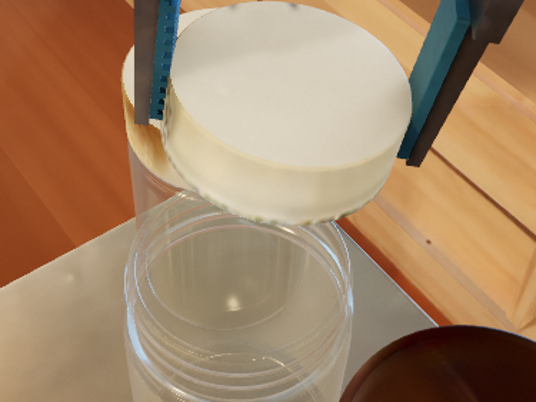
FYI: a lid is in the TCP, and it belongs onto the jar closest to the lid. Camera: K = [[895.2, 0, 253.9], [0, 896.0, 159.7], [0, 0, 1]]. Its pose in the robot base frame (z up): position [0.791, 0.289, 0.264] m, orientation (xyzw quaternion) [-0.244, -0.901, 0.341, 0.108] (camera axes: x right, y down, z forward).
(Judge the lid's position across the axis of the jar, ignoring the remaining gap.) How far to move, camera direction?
31.6 mm toward the camera.
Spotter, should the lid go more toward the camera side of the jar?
Yes
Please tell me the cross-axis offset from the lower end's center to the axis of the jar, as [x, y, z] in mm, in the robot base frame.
[24.1, 22.0, 0.0]
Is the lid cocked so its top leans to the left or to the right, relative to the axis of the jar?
right
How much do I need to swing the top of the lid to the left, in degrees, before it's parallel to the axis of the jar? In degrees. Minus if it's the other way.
7
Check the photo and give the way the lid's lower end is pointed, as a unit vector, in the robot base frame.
[0.12, -0.04, -0.99]
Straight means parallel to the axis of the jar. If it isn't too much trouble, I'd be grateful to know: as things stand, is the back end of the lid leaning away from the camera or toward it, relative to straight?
Away
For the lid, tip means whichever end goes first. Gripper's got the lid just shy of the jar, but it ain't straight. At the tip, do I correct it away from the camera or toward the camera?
Away
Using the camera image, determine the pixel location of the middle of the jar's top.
[239, 262]
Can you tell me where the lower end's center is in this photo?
[277, 135]
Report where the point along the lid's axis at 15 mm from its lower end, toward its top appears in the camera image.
[287, 93]
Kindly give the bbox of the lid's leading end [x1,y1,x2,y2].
[160, 58, 390, 226]
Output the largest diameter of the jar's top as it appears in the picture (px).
223 px
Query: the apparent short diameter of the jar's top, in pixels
184 px
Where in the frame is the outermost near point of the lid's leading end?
[275, 225]
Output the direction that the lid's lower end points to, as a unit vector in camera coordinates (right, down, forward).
[-0.15, 0.68, 0.72]
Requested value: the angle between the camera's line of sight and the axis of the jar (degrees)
35 deg
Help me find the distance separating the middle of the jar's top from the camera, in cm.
22.4 cm
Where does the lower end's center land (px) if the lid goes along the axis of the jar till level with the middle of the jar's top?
[275, 168]
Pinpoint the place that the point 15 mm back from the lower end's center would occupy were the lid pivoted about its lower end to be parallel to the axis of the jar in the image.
[280, 93]
